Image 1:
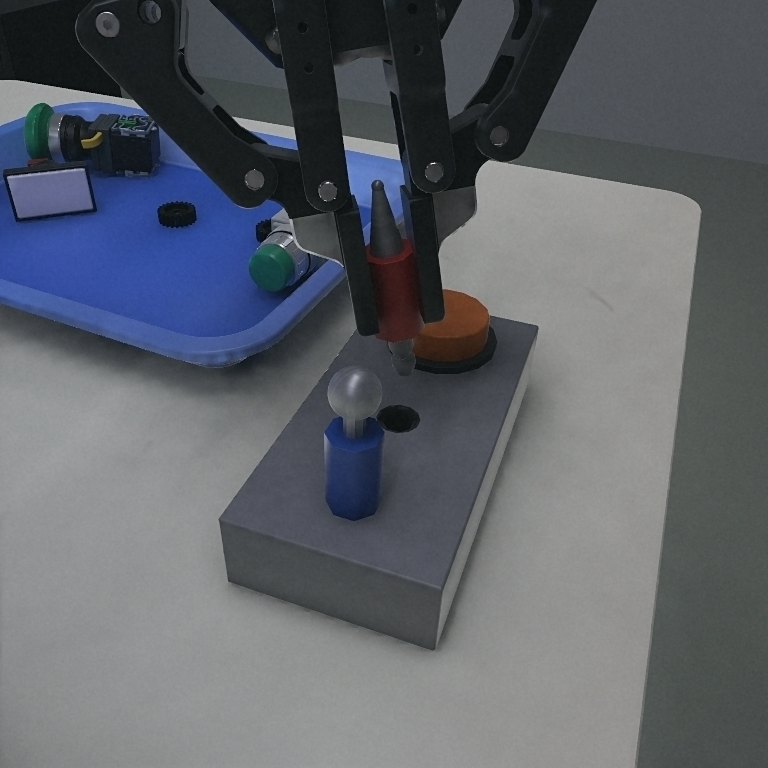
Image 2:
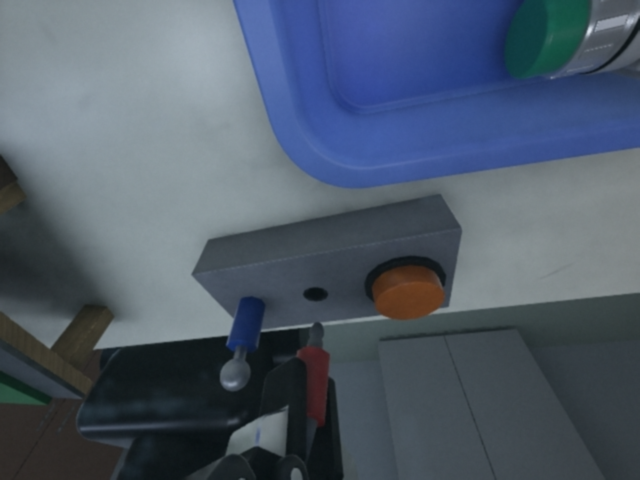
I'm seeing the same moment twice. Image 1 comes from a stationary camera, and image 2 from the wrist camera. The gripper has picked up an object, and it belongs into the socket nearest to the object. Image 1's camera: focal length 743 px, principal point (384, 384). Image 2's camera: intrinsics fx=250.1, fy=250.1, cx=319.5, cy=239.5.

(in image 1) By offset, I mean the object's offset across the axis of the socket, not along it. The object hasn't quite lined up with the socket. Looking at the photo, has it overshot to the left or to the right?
It has overshot to the right.
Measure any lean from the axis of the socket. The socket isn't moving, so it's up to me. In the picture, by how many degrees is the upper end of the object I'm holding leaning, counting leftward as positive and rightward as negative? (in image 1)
10°
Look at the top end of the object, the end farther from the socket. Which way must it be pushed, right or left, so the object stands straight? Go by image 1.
Right
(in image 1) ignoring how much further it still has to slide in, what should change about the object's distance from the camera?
make it closer
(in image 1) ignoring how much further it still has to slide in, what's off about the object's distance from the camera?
it's too far
